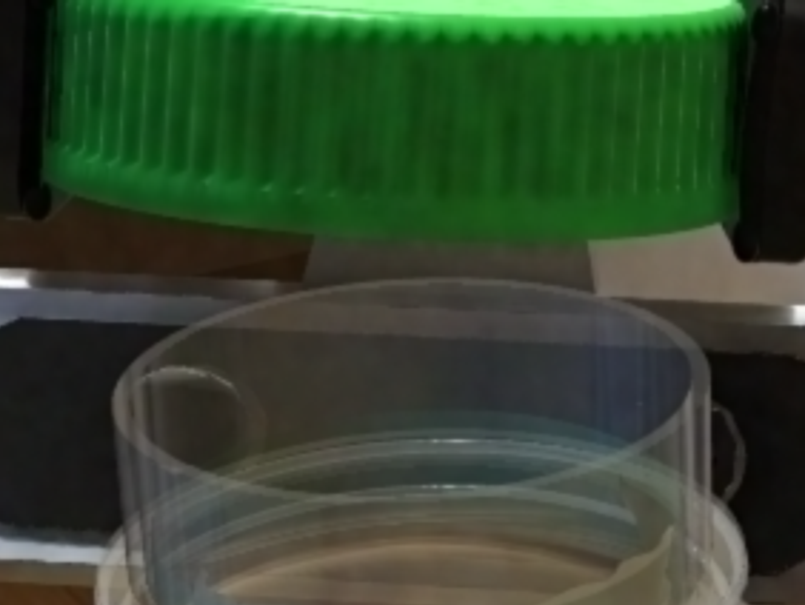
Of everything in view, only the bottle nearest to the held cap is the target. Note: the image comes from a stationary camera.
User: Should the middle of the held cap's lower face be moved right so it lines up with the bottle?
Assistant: yes
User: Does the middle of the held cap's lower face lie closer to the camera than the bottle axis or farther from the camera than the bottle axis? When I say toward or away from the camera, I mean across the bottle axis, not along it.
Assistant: farther
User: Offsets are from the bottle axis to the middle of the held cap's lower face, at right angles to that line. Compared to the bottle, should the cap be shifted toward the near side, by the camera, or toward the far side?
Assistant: Toward the near side, 9.4 mm.
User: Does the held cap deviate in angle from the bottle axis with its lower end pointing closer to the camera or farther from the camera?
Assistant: closer
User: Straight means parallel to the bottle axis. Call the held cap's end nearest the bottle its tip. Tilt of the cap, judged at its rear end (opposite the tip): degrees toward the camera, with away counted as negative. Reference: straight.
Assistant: -11°
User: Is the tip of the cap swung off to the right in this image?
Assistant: No.
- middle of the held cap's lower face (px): (390, 184)
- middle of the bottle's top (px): (409, 379)
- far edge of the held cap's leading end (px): (382, 138)
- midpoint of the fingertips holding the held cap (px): (385, 135)
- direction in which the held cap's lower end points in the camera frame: [-0.05, 0.96, 0.28]
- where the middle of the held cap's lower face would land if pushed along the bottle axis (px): (397, 338)
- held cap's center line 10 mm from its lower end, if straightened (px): (385, 69)
